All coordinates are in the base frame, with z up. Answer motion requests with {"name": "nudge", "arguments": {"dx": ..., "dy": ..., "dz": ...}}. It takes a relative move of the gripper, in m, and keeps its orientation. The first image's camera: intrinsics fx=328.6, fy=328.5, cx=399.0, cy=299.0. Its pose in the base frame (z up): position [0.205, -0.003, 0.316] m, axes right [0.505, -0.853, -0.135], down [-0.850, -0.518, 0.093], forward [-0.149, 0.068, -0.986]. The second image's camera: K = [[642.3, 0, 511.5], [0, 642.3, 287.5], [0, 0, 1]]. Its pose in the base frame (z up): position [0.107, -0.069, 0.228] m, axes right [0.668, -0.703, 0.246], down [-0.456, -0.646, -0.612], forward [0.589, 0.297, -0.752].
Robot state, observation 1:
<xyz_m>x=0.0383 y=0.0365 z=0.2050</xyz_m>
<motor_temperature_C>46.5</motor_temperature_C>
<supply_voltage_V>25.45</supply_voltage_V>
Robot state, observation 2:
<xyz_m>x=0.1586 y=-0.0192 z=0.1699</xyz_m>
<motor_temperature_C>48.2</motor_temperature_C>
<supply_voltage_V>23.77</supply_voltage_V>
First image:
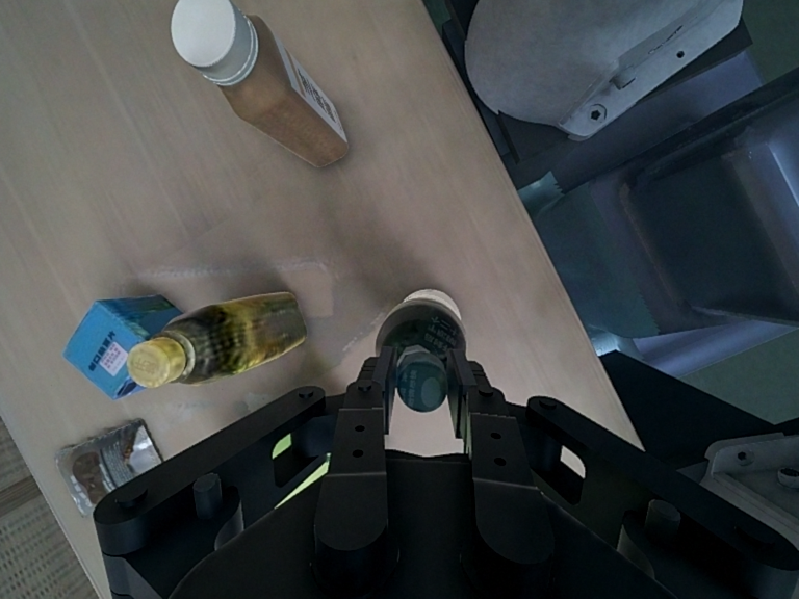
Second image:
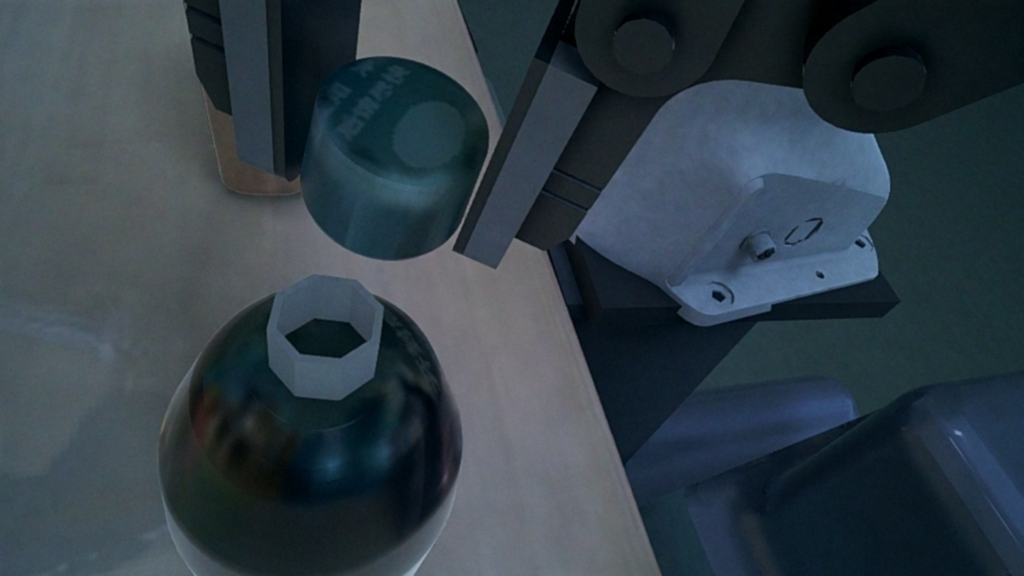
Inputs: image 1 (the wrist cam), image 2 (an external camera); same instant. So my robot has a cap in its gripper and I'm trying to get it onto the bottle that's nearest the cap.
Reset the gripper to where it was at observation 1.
{"name": "nudge", "arguments": {"dx": -0.1203, "dy": 0.0557, "dz": 0.0351}}
